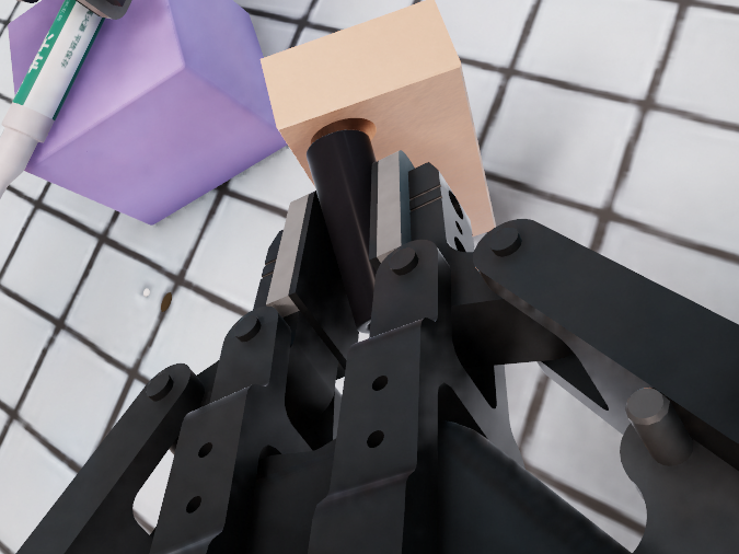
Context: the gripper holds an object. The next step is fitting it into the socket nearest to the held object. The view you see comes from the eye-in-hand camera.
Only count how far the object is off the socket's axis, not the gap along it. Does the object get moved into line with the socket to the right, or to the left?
right
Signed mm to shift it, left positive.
-1.9 mm
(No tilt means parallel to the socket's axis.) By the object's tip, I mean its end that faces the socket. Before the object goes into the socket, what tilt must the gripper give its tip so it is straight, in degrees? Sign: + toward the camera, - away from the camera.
-2°
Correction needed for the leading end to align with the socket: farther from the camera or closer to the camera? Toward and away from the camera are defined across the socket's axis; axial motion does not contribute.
farther
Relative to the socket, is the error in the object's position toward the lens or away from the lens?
Toward the lens
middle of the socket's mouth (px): [343, 137]
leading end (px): [337, 146]
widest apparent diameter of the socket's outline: 68 px
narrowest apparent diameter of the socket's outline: 34 px
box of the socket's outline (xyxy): [310, 117, 376, 155]
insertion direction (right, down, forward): [-0.23, -0.79, 0.57]
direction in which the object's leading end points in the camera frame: [-0.24, -0.81, 0.54]
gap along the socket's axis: 5.2 mm
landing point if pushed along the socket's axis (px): [332, 127]
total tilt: 2°
